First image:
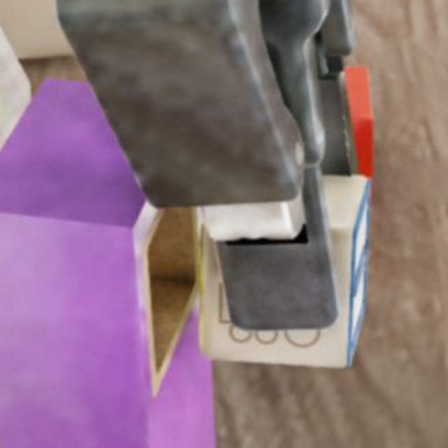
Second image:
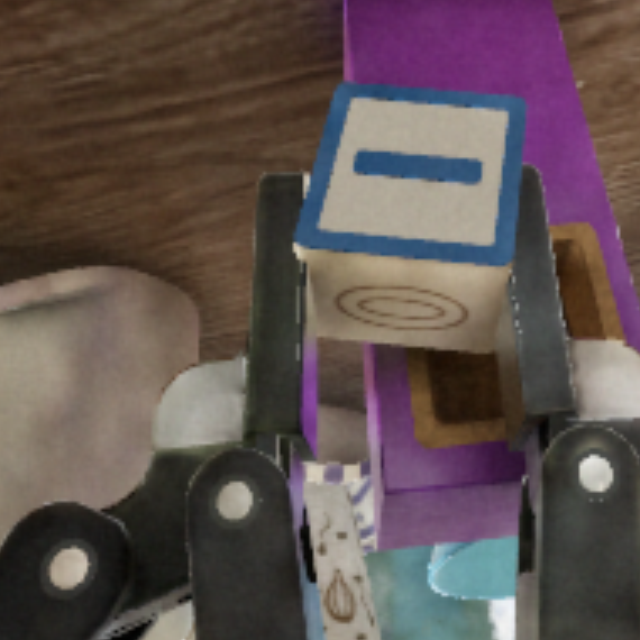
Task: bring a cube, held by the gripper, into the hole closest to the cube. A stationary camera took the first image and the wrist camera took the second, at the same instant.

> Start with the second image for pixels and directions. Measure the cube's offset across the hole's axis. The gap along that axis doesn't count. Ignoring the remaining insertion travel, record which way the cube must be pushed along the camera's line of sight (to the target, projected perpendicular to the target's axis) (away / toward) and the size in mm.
Toward, 4 mm
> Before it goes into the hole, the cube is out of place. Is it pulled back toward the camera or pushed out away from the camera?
Pushed out
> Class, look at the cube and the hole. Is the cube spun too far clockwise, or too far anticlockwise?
clockwise
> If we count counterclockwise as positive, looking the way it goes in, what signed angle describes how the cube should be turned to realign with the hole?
14°
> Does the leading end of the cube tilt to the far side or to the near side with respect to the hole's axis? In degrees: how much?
1° to the far side
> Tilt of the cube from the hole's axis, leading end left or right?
right
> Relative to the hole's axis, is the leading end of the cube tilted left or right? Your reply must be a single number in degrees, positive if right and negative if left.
4
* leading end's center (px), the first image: [212, 262]
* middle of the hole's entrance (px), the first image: [172, 266]
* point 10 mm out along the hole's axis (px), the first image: [222, 272]
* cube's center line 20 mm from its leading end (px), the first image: [309, 270]
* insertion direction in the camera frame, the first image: [-0.96, -0.12, 0.26]
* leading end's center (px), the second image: [415, 268]
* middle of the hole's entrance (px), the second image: [513, 324]
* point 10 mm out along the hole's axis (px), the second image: [523, 295]
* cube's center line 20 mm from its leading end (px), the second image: [415, 201]
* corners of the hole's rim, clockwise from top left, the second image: [413, 248], [580, 239], [624, 408], [434, 425]
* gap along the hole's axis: 3 mm
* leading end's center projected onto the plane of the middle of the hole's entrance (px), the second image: [414, 278]
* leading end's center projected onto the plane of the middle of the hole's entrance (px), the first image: [195, 260]
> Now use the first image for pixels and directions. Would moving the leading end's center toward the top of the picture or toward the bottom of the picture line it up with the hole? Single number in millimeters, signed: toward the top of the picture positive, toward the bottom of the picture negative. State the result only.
-2
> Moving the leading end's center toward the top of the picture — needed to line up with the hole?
no
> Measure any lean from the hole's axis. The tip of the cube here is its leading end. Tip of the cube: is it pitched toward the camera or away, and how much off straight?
Toward, 3°
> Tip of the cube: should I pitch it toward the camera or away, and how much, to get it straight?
Away, 3°
